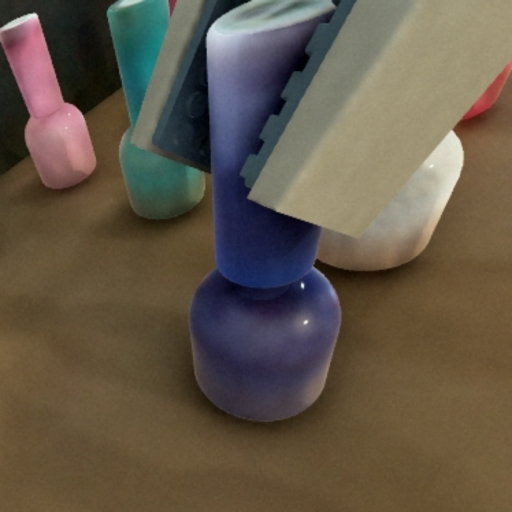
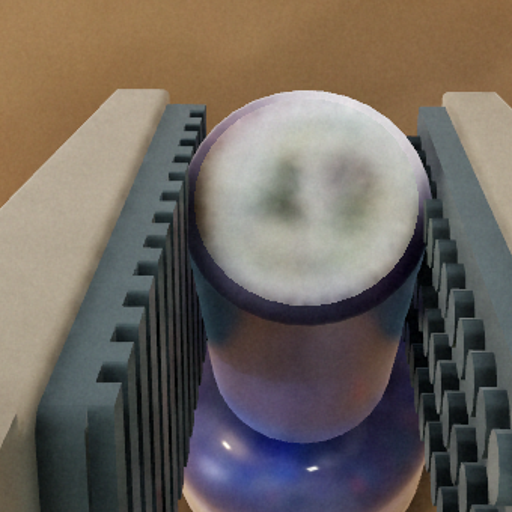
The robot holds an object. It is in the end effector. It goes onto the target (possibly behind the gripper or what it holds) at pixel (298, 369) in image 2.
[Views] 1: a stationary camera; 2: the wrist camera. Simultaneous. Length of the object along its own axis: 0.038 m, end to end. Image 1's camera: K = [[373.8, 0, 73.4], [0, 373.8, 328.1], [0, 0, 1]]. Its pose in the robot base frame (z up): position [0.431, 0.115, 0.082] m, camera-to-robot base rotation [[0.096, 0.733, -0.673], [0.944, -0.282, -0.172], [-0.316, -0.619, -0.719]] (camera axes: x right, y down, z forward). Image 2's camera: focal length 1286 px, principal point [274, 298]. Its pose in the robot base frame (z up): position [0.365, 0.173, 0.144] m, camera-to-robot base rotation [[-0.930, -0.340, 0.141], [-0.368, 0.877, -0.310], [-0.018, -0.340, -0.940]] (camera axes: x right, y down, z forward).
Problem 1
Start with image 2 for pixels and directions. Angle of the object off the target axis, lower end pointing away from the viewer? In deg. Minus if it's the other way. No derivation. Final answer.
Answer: 1
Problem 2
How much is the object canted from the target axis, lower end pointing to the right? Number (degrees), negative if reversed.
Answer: 0
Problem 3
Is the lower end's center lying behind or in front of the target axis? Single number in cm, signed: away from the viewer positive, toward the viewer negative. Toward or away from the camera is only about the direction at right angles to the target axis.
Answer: 0.0
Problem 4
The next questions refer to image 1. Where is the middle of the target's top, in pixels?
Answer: [260, 281]
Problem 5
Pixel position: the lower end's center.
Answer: [262, 258]
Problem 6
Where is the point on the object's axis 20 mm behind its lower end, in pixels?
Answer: [271, 154]
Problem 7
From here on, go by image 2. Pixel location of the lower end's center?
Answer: [301, 357]
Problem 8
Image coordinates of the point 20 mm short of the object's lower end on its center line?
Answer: [303, 287]
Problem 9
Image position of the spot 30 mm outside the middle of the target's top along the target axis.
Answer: [298, 254]
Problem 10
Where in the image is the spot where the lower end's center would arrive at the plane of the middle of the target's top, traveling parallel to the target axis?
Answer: [301, 374]
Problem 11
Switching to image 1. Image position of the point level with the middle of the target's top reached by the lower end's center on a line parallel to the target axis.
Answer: [261, 279]
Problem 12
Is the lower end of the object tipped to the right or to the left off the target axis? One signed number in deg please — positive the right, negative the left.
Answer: -1
